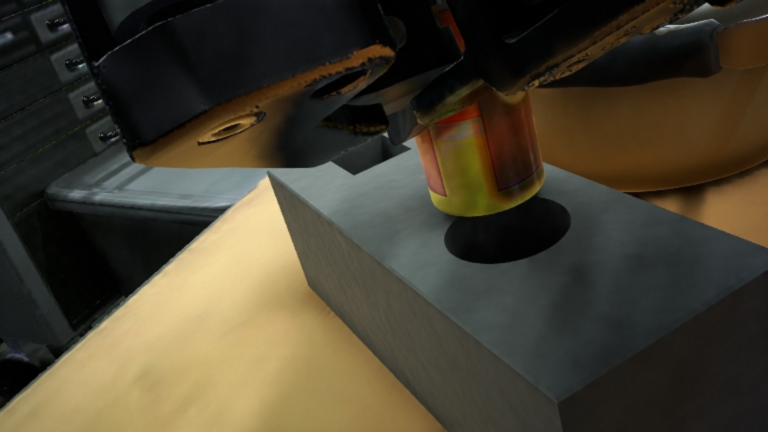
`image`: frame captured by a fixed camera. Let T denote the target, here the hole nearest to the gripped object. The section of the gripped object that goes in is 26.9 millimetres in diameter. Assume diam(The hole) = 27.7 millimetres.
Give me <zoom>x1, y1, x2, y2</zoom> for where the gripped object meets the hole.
<zoom>340, 0, 720, 380</zoom>
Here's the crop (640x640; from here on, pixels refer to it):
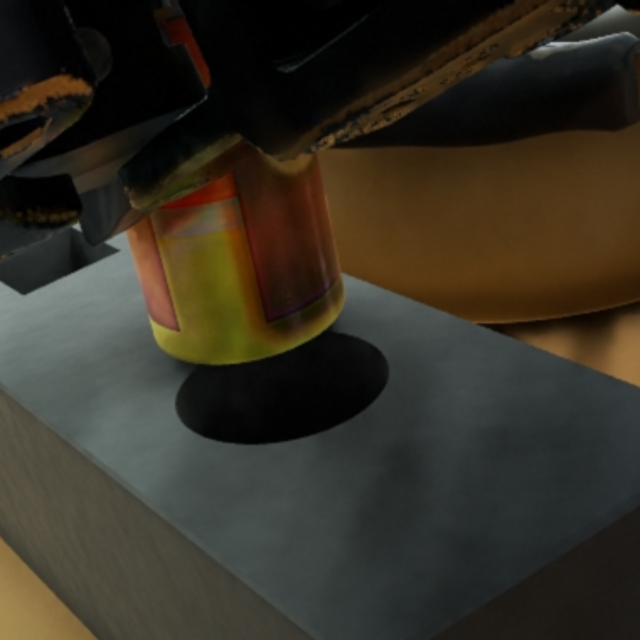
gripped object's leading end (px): (249, 318)
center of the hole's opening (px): (280, 384)
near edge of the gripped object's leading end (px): (258, 363)
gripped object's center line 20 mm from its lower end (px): (218, 186)
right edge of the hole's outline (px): (387, 361)
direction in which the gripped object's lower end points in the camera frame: [0.27, 0.86, 0.44]
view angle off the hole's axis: 60°
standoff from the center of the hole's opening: 2.5 mm
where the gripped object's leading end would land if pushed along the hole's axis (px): (252, 334)
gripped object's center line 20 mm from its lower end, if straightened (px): (220, 186)
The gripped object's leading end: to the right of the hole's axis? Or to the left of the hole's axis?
left
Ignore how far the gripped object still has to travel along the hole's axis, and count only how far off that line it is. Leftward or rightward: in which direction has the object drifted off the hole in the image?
Leftward
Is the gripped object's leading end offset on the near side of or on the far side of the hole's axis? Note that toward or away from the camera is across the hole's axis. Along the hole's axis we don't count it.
far side
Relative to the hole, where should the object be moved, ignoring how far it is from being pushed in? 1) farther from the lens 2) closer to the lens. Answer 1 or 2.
2
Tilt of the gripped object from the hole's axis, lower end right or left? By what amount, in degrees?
1° right
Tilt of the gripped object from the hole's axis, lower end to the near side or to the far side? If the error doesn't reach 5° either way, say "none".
none
